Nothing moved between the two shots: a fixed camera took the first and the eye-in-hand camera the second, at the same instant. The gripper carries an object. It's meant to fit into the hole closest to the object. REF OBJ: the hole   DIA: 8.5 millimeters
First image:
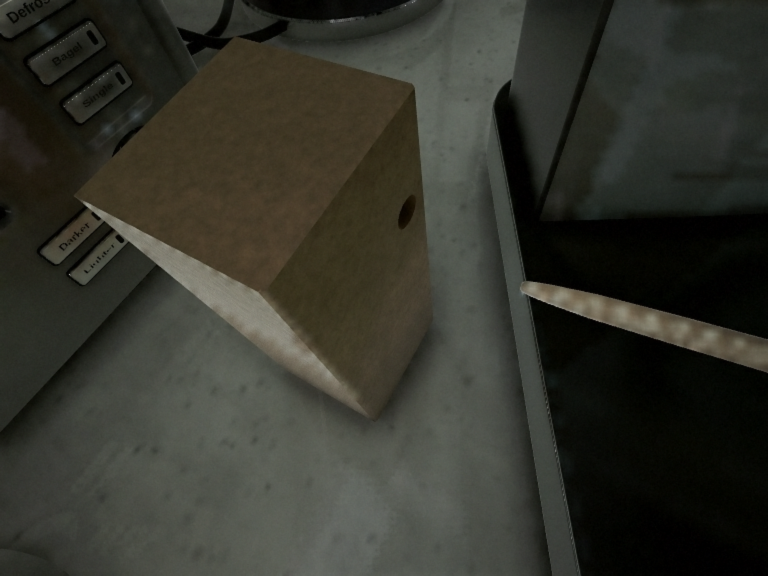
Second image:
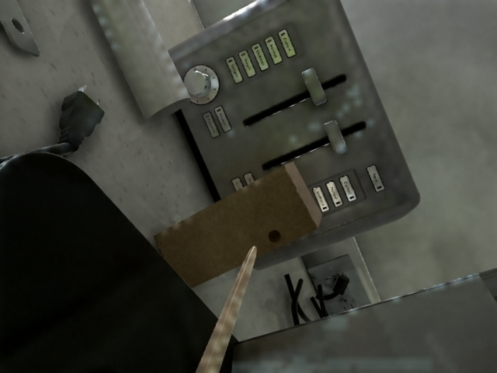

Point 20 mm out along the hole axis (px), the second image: [268, 244]
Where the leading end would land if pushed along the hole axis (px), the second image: [265, 235]
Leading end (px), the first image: [521, 285]
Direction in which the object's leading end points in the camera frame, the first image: [-0.88, -0.29, 0.38]
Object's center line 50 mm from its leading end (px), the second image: [241, 281]

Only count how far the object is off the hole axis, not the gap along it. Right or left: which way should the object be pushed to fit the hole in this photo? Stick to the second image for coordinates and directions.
It should be pushed to the right.

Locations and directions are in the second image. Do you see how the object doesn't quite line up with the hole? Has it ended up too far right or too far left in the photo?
It's ended up too far left.
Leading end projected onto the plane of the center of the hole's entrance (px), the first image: [401, 237]
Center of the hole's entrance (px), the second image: [274, 236]

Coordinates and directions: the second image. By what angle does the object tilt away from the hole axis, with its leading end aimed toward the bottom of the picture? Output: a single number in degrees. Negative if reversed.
-1
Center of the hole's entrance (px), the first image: [407, 212]
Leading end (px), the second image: [254, 247]
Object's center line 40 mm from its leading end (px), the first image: [739, 348]
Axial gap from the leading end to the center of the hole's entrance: 30.0 mm

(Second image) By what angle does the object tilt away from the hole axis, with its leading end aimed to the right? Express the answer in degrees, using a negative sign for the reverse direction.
-7

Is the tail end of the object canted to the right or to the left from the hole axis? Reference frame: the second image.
Right
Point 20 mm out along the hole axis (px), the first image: [487, 242]
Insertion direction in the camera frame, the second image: [0.25, -0.13, 0.96]

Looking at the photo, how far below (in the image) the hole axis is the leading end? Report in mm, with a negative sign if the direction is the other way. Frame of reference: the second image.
-0.5

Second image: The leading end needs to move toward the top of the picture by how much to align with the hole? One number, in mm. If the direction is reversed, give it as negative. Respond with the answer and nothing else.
-0.5
